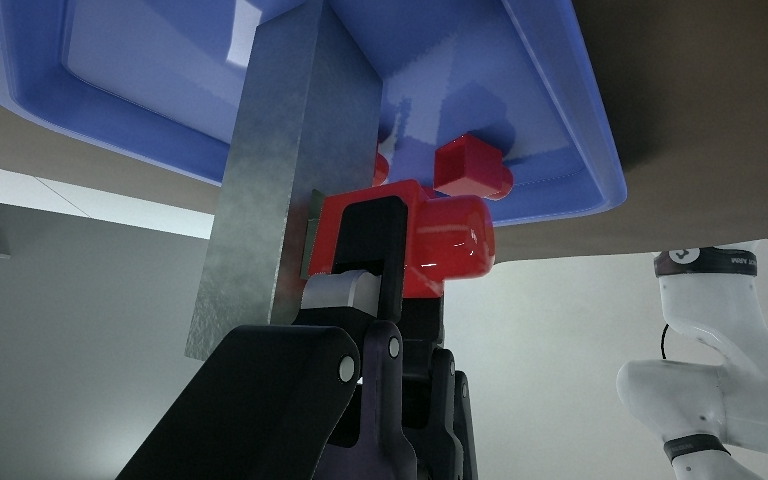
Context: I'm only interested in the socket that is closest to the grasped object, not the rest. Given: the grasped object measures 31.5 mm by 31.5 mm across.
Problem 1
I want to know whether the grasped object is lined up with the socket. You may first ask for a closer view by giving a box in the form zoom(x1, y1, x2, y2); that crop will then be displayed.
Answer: zoom(300, 60, 600, 360)
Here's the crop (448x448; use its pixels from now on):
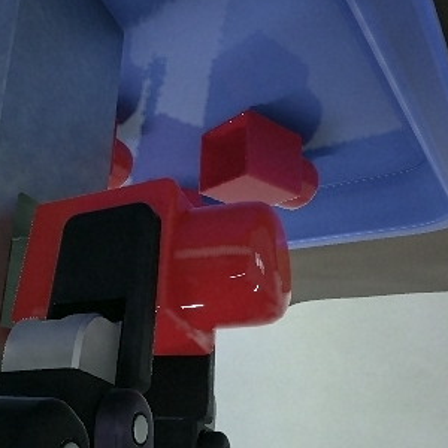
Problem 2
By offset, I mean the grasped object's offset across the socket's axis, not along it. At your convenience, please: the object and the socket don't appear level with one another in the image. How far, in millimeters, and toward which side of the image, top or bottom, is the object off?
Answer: Toward the bottom, 3.2 mm
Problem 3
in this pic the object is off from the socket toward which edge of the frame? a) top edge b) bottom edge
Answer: b
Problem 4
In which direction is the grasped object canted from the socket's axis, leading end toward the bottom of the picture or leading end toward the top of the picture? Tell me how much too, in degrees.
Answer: down, 4°
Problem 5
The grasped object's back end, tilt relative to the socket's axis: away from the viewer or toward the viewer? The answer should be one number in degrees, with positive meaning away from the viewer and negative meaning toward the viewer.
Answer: -1
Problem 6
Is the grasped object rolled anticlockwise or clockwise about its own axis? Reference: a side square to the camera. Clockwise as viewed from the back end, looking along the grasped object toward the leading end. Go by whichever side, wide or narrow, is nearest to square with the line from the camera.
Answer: clockwise
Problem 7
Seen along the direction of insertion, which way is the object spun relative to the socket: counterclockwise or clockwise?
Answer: It's spun clockwise.
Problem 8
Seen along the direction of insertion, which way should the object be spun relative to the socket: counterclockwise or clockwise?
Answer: It should be spun counterclockwise.
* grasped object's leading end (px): (61, 283)
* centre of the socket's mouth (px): (50, 272)
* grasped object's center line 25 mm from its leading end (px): (145, 274)
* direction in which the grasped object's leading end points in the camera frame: [-0.87, 0.10, 0.48]
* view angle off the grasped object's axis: 53°
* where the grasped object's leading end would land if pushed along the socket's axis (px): (51, 284)
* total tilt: 4°
